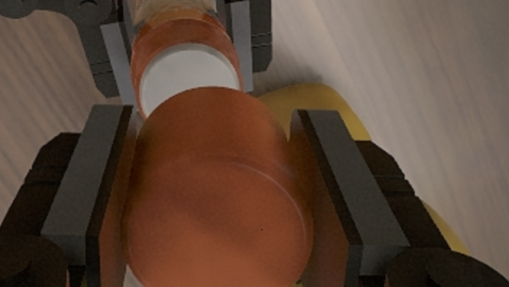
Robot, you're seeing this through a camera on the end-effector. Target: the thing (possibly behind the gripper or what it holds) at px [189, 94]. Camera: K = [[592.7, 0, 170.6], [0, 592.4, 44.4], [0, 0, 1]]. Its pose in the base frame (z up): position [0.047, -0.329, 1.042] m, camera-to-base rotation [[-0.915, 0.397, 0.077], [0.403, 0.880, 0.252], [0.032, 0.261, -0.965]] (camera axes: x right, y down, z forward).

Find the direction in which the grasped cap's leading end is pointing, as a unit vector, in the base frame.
[-0.08, 0.00, -1.00]
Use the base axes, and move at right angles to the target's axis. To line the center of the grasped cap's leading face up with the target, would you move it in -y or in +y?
-y
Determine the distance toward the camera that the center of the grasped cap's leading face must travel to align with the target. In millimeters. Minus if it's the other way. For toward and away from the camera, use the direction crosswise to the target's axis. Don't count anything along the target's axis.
2
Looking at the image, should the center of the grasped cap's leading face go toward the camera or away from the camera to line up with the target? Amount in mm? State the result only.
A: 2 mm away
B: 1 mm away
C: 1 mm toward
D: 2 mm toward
D
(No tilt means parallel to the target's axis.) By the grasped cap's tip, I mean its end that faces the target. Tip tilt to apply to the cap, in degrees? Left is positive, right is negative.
+4.2°
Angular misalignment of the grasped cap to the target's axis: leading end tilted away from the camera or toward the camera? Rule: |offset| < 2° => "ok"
ok
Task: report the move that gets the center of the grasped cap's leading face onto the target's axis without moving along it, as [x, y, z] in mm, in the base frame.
[1.4, -2.1, 0.0]
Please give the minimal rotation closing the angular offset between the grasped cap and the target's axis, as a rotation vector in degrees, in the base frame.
[0, -4, 0]
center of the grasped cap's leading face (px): [211, 157]
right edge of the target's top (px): [239, 84]
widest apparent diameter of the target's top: 101 px
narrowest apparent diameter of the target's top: 94 px
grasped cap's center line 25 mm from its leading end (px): [216, 243]
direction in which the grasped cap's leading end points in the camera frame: [0.04, -0.29, 0.96]
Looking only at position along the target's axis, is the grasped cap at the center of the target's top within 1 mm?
no
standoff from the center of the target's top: 29 mm
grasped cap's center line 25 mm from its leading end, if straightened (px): [229, 238]
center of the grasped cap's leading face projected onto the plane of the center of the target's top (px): [199, 100]
